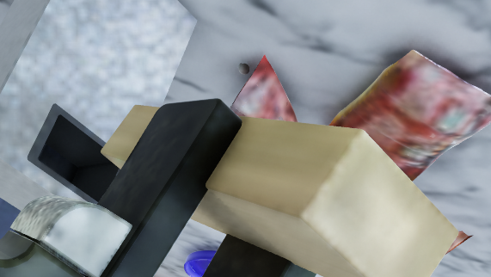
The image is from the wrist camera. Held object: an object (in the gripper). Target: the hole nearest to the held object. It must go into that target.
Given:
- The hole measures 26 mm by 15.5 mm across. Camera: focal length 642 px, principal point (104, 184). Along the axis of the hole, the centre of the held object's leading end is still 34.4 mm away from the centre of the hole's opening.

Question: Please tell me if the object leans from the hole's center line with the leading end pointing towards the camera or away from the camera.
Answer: Away
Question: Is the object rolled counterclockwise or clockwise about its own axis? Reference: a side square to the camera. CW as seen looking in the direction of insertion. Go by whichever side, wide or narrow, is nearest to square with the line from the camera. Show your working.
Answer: Across its leading end, its midline runs from (135, 182) to (170, 134)
Square to the camera, that would run from (145, 187) to (161, 129)
So it's rolled about 22° clockwise
=> Clockwise
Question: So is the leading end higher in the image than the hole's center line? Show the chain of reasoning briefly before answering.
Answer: Leading end at (153, 158), hole at (81, 160)
Gap along the axis ≈ 34.4 mm
Pushed straight in, it lands at (73, 169)
Its miss has a component of 8.0 px down in the image
Scale that way ≈ 3.46 px/mm
Offset = 8.0 / 3.46 = 2.3 mm
=> No
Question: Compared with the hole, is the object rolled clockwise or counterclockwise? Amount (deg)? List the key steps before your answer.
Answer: Across its leading end, its midline runs from (135, 182) to (170, 134)
Matched to the hole, that would run from (137, 183) to (169, 133)
So it's rolled about 4° clockwise
=> Clockwise, 4°
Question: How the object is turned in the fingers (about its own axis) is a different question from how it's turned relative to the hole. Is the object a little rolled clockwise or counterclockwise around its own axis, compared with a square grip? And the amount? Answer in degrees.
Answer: 0°
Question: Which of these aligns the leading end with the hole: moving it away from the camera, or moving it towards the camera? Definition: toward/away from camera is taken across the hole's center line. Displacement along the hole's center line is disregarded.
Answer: Away
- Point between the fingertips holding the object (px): (252, 160)
